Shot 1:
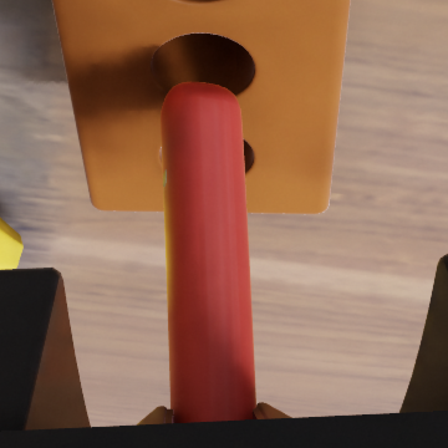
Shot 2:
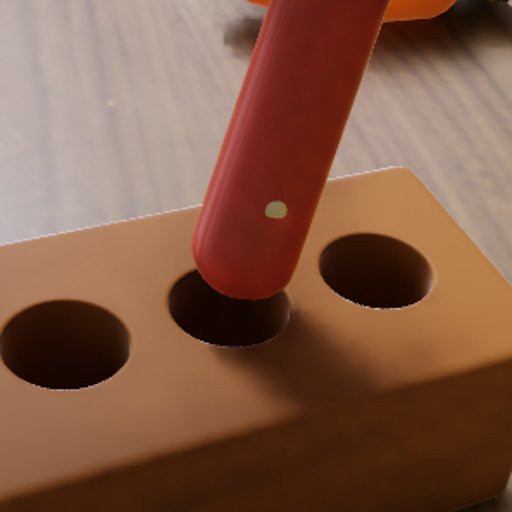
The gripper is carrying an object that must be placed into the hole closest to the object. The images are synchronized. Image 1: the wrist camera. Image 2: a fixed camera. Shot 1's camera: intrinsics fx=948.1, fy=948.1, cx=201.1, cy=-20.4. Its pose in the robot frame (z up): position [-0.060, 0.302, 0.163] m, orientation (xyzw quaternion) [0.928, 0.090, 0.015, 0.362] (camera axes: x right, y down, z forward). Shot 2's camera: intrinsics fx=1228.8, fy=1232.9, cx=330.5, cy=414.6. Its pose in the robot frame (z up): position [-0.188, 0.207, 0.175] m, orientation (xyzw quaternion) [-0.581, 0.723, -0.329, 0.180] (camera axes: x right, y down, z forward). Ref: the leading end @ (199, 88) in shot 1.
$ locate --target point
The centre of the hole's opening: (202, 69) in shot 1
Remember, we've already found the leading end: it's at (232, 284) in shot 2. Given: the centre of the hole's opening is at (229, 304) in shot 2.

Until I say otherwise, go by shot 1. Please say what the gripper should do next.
Swing the object's rear end 15 degrees towards the camera, pivoting on its leading end. Then slide it straight in.
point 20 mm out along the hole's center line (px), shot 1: (198, 153)
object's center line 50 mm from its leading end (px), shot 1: (188, 370)
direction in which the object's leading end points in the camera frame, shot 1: [0.03, -0.84, 0.54]
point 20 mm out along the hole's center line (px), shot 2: (237, 206)
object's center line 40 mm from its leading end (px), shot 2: (317, 62)
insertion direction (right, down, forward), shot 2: [-0.12, 0.68, 0.72]
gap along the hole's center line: 4.8 mm
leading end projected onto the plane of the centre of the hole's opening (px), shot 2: (231, 306)
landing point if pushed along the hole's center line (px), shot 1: (200, 69)
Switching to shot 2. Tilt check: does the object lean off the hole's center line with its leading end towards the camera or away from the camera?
towards
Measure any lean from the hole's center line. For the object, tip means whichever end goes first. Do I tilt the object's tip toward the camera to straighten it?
No.
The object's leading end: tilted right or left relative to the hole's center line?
left
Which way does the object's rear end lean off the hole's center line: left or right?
right
